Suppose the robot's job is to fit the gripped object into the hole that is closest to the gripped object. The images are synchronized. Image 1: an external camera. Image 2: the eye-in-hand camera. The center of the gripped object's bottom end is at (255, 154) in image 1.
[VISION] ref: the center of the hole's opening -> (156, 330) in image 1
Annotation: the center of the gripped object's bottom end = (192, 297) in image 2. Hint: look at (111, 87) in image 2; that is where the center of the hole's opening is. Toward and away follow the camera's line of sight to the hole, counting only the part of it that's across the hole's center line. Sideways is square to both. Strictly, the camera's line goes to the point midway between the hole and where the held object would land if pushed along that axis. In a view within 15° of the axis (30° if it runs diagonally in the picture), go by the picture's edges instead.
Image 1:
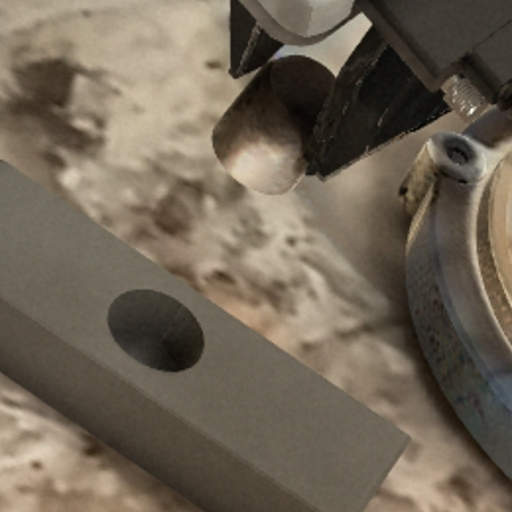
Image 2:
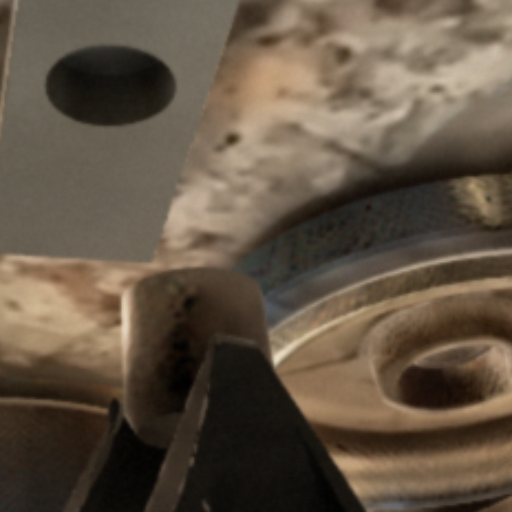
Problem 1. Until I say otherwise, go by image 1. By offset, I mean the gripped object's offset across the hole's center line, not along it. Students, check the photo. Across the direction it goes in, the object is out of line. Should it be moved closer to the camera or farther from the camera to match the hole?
Closer
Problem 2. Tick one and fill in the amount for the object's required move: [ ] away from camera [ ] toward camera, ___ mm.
Toward camera, 9.4 mm
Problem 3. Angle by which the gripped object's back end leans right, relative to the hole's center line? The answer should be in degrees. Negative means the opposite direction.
6
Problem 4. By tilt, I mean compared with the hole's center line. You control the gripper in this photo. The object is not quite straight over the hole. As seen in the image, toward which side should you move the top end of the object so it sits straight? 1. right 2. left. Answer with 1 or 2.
2
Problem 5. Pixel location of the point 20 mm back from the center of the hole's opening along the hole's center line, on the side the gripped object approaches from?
(206, 250)
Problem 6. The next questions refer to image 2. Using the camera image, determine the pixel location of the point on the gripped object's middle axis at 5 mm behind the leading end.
(194, 336)
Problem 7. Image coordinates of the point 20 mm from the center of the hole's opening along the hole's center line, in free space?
(112, 202)
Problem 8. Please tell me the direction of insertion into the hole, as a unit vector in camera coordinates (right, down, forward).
[-0.09, -0.73, 0.68]
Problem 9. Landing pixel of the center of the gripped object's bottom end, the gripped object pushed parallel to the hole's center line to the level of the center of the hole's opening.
(178, 84)
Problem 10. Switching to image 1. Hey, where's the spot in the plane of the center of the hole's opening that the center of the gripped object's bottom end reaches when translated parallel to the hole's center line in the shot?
(168, 294)
